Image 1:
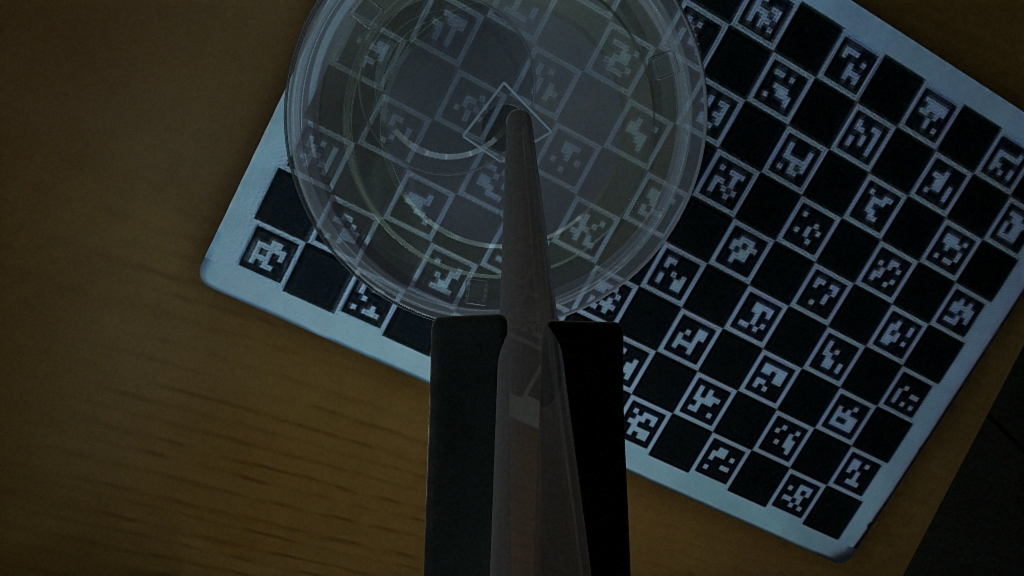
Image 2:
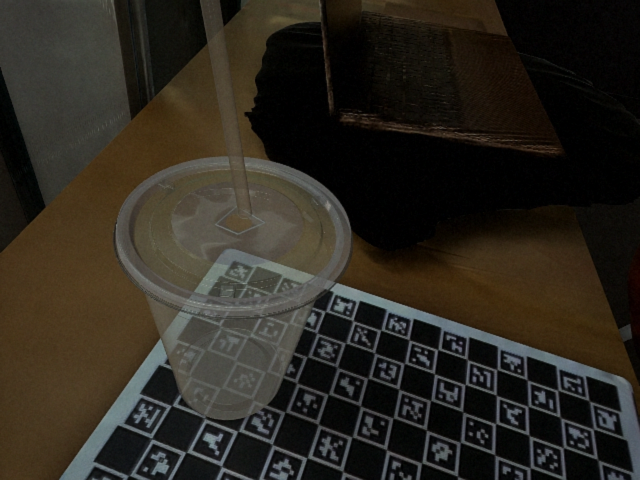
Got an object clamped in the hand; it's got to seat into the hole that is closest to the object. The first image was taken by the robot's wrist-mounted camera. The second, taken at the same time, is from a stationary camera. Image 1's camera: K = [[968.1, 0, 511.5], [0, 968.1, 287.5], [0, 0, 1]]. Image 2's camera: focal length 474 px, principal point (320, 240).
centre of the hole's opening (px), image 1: (509, 123)
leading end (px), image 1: (519, 121)
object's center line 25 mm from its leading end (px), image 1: (520, 139)
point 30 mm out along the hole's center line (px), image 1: (531, 142)
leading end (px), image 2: (245, 214)
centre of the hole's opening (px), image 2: (241, 219)
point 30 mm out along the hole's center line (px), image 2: (242, 161)
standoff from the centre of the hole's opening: 2.3 mm
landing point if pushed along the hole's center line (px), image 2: (245, 218)
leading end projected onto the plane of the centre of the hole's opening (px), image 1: (517, 120)
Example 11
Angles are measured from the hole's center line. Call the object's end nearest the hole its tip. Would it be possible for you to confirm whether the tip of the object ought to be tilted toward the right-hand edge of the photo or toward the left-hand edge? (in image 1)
It ought to be tilted toward the left-hand edge.
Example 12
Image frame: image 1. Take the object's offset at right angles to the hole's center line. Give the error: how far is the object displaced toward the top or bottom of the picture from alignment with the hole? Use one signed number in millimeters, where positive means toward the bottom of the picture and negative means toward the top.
-0.7 mm
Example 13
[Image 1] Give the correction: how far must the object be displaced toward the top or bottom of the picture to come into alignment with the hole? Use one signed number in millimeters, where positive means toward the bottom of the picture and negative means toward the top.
+0.7 mm
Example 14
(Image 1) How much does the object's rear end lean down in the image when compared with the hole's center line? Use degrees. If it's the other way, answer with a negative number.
1
